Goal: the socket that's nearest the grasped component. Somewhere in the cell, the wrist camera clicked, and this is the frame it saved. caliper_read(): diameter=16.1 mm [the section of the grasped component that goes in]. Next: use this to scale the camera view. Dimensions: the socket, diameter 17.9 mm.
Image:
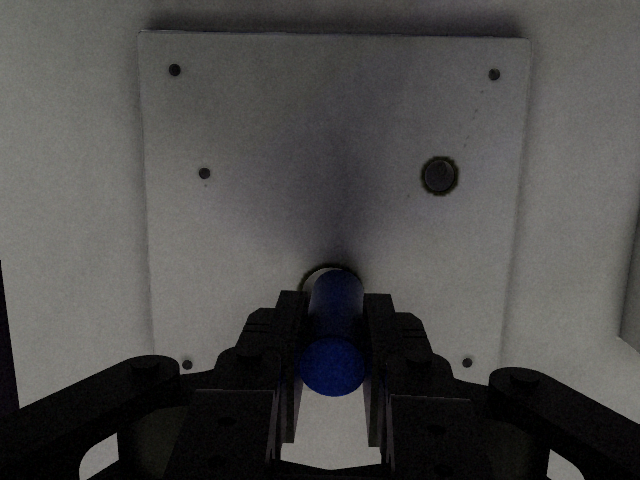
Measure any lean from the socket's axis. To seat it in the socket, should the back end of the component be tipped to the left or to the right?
right
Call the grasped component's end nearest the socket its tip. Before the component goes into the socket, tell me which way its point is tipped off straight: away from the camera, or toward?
Away
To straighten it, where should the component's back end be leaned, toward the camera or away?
It should be leaned away from the camera.
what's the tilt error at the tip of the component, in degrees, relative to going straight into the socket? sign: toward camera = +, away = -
-2°
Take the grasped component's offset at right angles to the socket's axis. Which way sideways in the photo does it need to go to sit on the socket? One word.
left
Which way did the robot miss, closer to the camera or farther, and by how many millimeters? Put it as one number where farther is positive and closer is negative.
-1.4 mm
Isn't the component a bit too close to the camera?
Yes
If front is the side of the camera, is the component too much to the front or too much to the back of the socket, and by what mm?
Too much to the front, 1.4 mm.
